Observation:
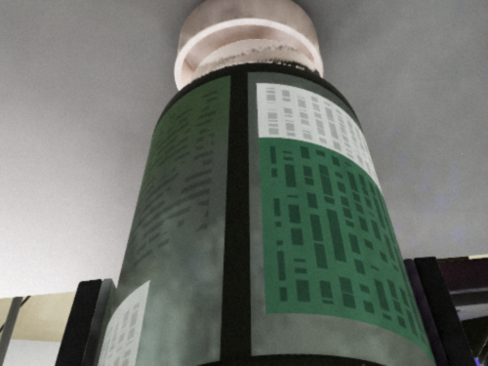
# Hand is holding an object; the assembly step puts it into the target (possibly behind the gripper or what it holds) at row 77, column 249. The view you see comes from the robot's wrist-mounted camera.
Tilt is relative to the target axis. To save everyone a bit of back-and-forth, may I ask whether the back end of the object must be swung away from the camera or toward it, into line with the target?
Away

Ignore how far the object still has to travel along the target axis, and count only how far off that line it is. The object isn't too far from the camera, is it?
Yes, it is.

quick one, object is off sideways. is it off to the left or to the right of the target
to the right
